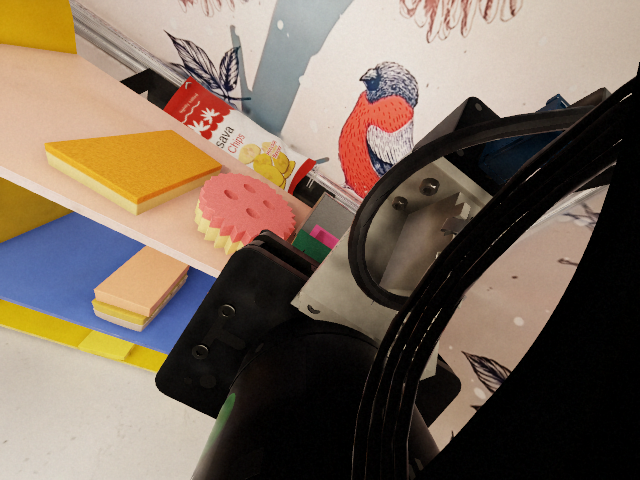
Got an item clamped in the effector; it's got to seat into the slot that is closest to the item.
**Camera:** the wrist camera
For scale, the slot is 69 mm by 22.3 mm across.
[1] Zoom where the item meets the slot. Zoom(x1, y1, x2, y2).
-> zoom(230, 180, 400, 350)
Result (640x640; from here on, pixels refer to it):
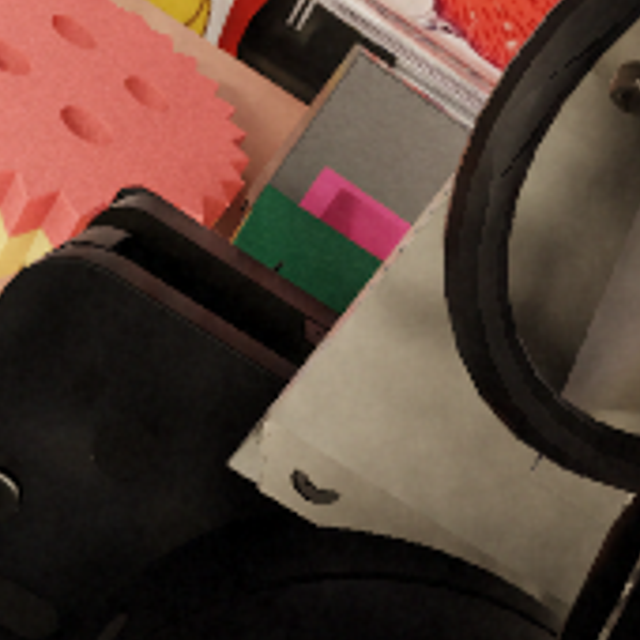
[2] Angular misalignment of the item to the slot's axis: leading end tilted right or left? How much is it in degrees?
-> Right, 3°
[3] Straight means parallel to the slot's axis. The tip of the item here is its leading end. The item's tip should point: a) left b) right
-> a
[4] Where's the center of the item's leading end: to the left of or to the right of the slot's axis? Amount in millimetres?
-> Left, 22 mm
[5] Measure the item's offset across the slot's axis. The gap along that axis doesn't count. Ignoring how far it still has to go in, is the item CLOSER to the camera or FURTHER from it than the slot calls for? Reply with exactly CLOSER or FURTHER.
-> CLOSER
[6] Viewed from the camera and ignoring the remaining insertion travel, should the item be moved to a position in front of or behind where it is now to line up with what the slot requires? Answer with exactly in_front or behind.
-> behind
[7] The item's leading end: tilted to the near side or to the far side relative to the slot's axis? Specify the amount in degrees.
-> Far side, 1°
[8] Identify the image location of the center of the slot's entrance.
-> (407, 271)
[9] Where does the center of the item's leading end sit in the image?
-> (337, 265)
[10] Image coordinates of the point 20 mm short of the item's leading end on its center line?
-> (334, 289)
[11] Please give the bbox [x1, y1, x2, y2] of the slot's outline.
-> [302, 186, 509, 349]
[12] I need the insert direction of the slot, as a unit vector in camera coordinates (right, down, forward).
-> [-0.01, -0.32, 0.95]
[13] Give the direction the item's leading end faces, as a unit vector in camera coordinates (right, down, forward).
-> [0.05, -0.31, 0.95]
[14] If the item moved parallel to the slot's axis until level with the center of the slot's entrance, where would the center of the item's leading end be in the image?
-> (337, 263)
